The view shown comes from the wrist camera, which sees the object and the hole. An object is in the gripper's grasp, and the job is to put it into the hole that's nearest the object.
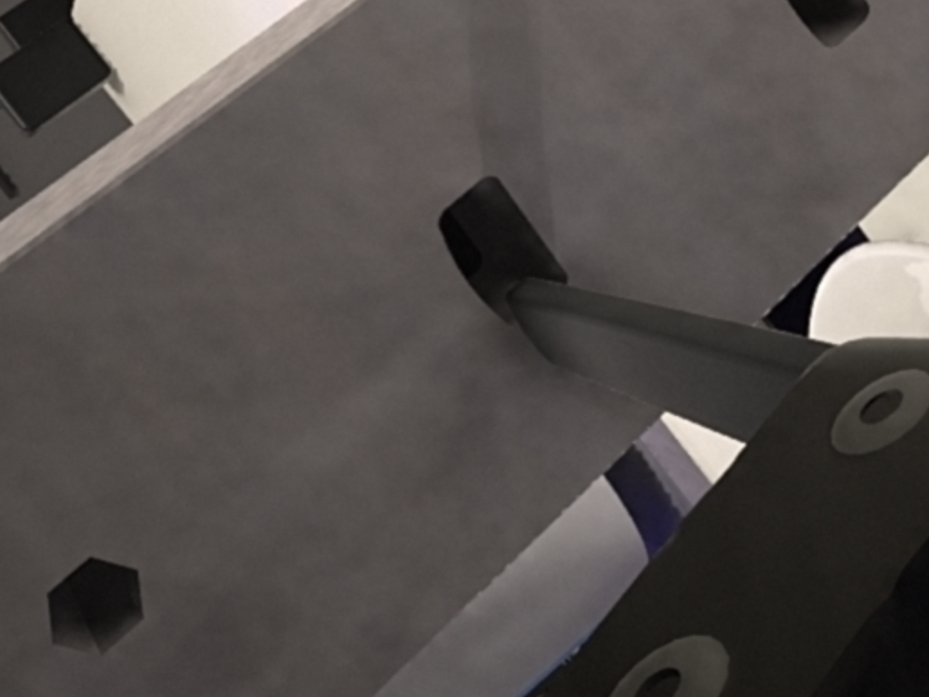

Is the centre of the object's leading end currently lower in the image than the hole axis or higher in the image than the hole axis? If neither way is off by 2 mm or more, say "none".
Lower
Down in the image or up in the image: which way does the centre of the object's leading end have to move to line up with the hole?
Up
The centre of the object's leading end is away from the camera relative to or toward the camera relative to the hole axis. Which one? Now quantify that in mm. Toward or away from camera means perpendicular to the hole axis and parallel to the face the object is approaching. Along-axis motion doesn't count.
Away, 5 mm
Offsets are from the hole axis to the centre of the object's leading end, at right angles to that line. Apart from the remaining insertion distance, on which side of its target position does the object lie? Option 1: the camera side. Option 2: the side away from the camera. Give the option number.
2
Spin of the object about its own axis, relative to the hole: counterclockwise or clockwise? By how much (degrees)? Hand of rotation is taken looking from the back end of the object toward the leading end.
Clockwise, 1°
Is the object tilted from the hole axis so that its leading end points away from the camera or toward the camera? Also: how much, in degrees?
Away, 1°
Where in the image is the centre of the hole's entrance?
[501, 255]
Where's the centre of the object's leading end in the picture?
[533, 319]
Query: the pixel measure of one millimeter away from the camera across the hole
9.7
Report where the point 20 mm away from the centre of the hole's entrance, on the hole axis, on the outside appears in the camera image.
[590, 275]
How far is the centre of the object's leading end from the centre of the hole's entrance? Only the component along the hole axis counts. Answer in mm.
1 mm
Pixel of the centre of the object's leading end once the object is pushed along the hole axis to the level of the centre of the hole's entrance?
[528, 318]
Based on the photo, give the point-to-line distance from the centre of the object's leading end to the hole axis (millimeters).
7 mm
